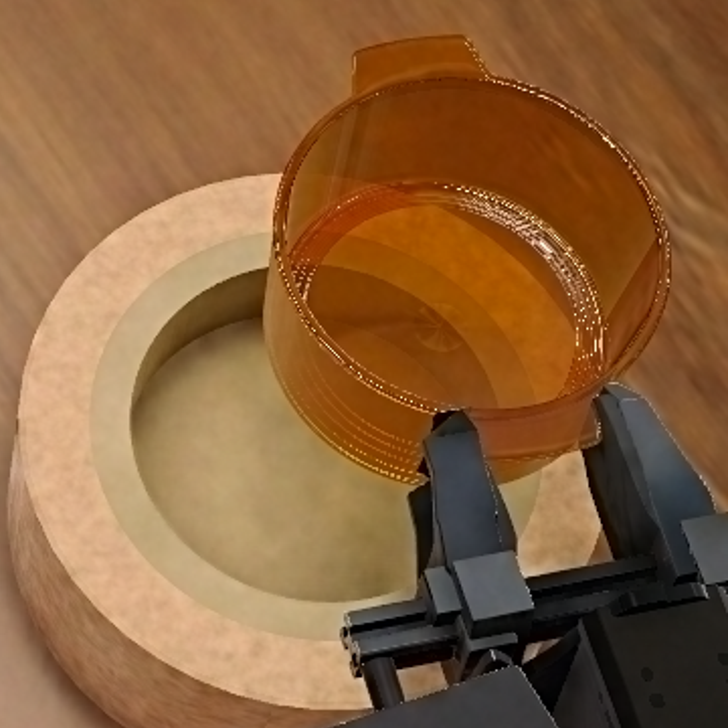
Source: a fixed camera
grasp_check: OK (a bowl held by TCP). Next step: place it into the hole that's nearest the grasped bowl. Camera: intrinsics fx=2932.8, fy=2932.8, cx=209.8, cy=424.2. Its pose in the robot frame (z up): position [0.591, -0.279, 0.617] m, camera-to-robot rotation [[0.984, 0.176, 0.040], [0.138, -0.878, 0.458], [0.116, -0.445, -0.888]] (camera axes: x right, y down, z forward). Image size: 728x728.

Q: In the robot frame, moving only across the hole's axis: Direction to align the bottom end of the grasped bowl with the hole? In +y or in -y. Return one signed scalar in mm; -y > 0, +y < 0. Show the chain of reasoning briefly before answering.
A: Move right ≈ -17.7 mm, along [0.98, -0.19, 0.00]
Move away from the camera ≈ -26.6 mm, along [0.19, 0.98, 0.00]
y: -17.7 × -0.19 + -26.6 × 0.98 = -22.7 mm
Answer: 22.7
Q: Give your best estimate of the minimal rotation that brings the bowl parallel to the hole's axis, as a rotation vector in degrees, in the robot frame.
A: [0, 0, 0]
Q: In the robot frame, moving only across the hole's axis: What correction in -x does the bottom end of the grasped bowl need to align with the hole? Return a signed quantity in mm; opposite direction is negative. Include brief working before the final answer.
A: Move right ≈ -17.7 mm, along [0.98, -0.19, 0.00]
Move away from the camera ≈ -26.6 mm, along [0.19, 0.98, 0.00]
x: -17.7 × 0.98 + -26.6 × 0.19 = -22.4 mm
Answer: 22.4
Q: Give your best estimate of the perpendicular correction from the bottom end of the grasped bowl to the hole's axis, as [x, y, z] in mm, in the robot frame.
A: [-22.5, -22.7, 0.0]
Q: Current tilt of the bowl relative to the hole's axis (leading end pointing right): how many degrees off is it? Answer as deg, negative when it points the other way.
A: 0
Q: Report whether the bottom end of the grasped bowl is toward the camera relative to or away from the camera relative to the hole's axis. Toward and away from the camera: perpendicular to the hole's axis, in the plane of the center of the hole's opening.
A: Away
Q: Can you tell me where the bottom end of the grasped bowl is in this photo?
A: x=438, y=331
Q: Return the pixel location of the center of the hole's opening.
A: x=317, y=428
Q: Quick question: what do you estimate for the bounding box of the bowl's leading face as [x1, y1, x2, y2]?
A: [262, 180, 613, 491]
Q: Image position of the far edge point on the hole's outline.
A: x=374, y=276
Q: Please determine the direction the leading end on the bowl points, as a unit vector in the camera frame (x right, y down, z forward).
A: [-0.11, 0.45, 0.89]
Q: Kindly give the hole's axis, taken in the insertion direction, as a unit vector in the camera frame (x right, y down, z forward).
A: [-0.12, 0.44, 0.89]
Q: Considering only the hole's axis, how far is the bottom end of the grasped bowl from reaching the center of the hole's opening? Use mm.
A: 12.0 mm
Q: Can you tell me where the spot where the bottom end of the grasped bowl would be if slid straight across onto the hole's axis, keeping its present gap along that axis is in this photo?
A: x=326, y=403
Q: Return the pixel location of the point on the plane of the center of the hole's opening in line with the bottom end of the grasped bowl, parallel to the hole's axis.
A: x=428, y=357
